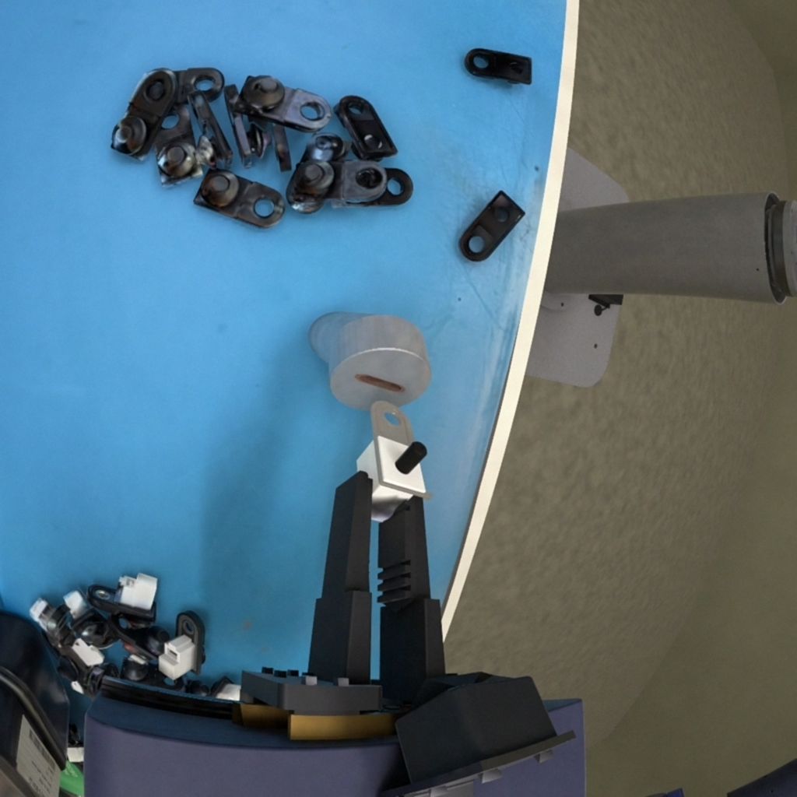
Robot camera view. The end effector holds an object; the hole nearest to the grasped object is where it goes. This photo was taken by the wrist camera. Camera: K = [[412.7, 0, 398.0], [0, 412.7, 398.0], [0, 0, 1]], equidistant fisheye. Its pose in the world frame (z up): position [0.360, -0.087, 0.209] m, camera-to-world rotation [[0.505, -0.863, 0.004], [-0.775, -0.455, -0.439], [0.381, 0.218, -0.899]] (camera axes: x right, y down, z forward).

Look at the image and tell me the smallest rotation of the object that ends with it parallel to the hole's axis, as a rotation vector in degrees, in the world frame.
[9, -12, 4]
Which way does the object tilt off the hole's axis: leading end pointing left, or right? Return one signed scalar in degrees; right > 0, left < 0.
-1
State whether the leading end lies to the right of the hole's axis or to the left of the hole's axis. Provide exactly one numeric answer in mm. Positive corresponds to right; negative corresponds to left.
+2.0
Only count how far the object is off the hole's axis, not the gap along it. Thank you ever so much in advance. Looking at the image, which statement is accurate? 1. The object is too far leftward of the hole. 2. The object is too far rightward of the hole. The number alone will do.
2
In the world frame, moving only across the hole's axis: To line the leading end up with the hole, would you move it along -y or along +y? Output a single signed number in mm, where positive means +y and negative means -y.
+1.4
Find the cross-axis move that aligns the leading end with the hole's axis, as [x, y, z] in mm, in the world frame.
[-1.2, 1.4, -0.7]
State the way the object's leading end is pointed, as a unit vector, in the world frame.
[0.49, 0.06, -0.87]
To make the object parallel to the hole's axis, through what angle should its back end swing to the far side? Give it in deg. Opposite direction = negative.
+16
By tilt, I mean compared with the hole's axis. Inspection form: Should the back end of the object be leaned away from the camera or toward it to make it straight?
The back end should be leaned 16° away from the camera.
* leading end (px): [388, 403]
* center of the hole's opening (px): [380, 383]
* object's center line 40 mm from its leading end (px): [403, 489]
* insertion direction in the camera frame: [-0.12, -0.82, 0.56]
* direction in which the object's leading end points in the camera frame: [-0.13, -0.64, 0.76]
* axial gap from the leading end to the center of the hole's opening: 9.7 mm
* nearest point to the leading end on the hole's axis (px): [383, 404]
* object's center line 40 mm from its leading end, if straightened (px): [402, 505]
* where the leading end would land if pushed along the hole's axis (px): [386, 382]
